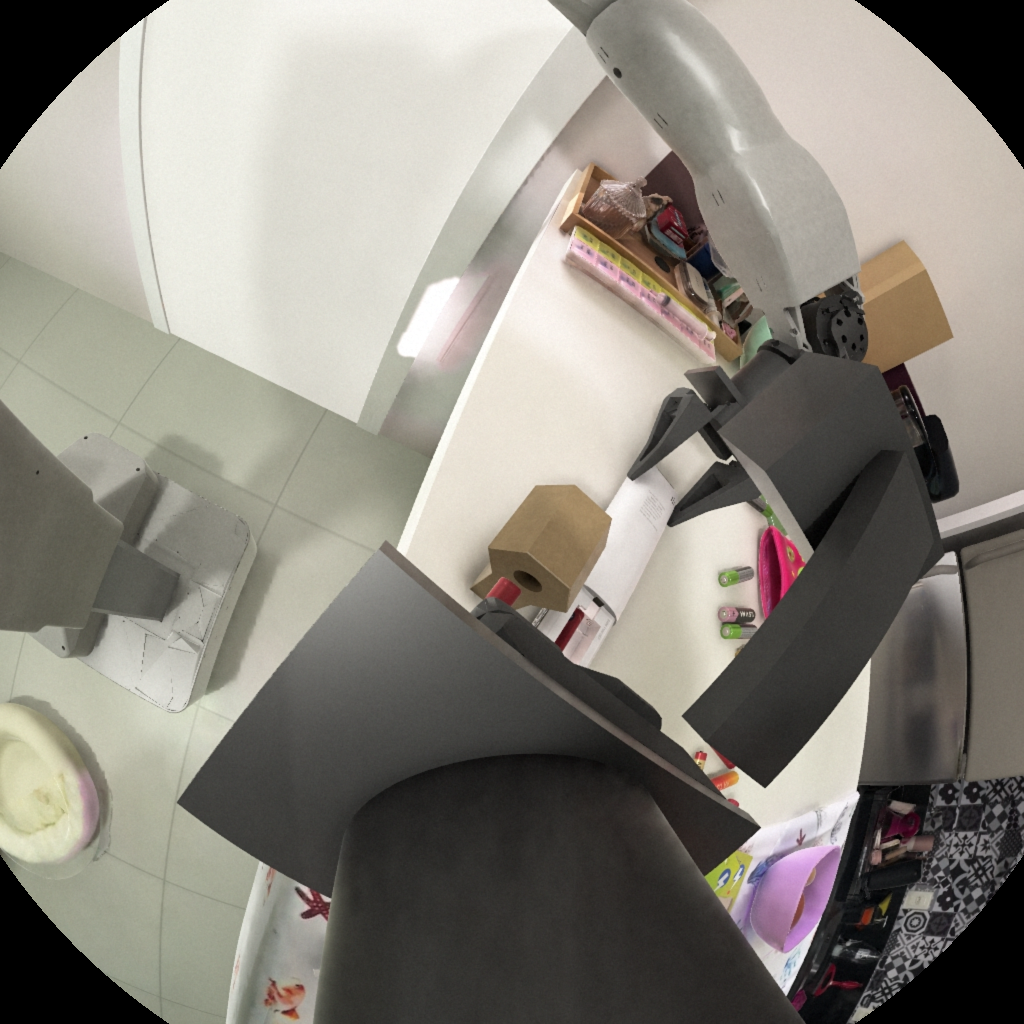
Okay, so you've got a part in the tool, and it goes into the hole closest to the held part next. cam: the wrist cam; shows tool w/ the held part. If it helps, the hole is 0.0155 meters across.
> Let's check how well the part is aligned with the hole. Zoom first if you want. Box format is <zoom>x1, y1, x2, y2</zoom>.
<zoom>420, 480, 580, 640</zoom>
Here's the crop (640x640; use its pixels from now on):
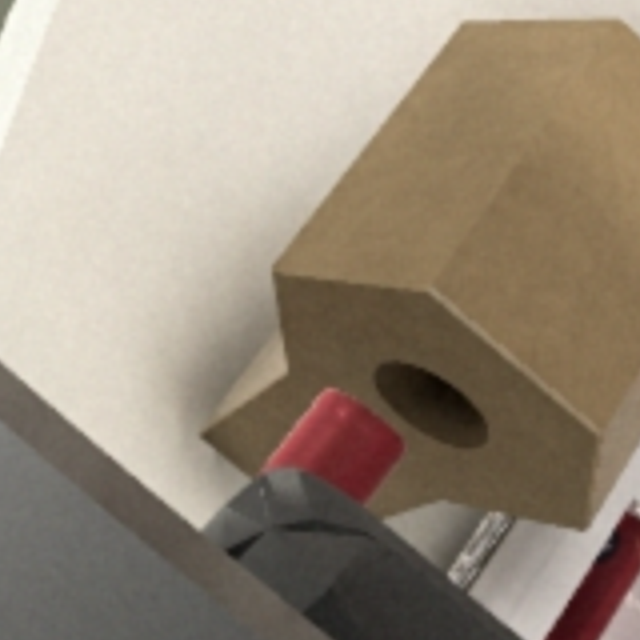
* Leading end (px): (369, 415)
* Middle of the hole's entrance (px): (430, 406)
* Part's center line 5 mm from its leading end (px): (338, 455)
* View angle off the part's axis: 80°
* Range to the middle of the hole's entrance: 19.5 cm
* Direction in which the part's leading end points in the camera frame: [0.60, -0.74, 0.30]
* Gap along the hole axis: 15 mm
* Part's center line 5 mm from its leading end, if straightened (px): (342, 453)
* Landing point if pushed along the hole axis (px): (449, 301)
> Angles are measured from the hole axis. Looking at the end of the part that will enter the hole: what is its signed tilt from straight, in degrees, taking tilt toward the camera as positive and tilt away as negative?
13°
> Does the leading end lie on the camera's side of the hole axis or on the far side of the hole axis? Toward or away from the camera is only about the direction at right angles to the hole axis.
Camera's side
